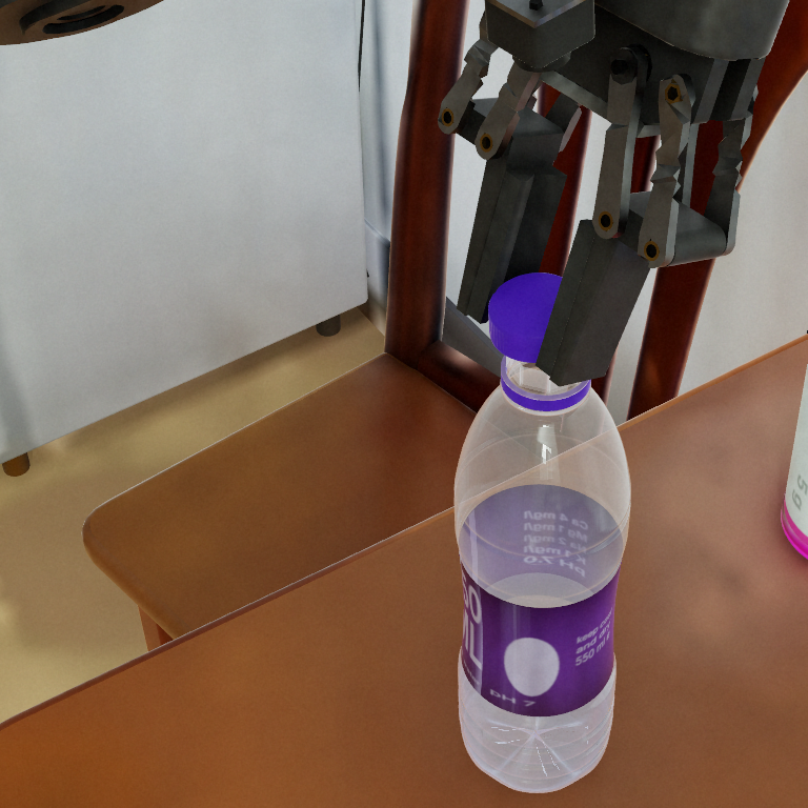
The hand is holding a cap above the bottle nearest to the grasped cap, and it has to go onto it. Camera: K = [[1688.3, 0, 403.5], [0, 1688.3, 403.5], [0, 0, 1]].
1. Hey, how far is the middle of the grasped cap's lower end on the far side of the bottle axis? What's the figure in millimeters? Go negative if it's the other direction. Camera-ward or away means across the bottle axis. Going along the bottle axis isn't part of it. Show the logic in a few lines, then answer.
Lower end at (537, 328), bottle at (546, 348)
Gap along the axis ≈ 8.2 mm
Pushed straight on, it lands at (537, 346)
Its miss has a component of 1.4 px farther from the camera
Scale that way ≈ 1.96 px/mm
Offset = 1.4 / 1.96 = 0.7 mm
Final answer: 0.7
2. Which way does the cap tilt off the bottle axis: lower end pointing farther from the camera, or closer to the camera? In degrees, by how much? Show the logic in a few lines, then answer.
Lower end at (537, 328)
10 mm back along its center line: (535, 307)
If it were straight, that would be at (538, 306)
The difference has a component of 1.1 px closer to the camera
At about 1.95 px/mm, that's 1.1 / 1.95 = 0.6 mm
Its rear end leans asin(0.6 / 10) = 3° that way, so its lower end points farther from the camera
Final answer: 3 degrees farther
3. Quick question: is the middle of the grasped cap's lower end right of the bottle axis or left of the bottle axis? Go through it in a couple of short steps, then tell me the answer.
Lower end at (537, 328), bottle at (546, 348)
Gap along the axis ≈ 8.2 mm
Pushed straight on, it lands at (537, 346)
Its miss has a component of 9.3 px left
Scale that way ≈ 2.95 px/mm
Offset = 9.3 / 2.95 = 3.2 mm
Final answer: left
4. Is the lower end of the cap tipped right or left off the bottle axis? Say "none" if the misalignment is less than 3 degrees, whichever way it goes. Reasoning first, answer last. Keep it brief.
Lower end at (537, 328)
10 mm back along its center line: (535, 307)
If it were straight, that would be at (538, 306)
The difference has a component of 2.6 px left
At about 3.01 px/mm, that's 2.6 / 3.01 = 0.9 mm
Its rear end leans asin(0.9 / 10) = 5° that way, so its lower end points right
Final answer: right
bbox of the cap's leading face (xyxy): [489, 295, 586, 363]
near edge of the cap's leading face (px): (537, 363)
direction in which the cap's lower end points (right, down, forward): [0.13, 0.68, 0.72]
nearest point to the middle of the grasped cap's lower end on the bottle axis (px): (547, 330)
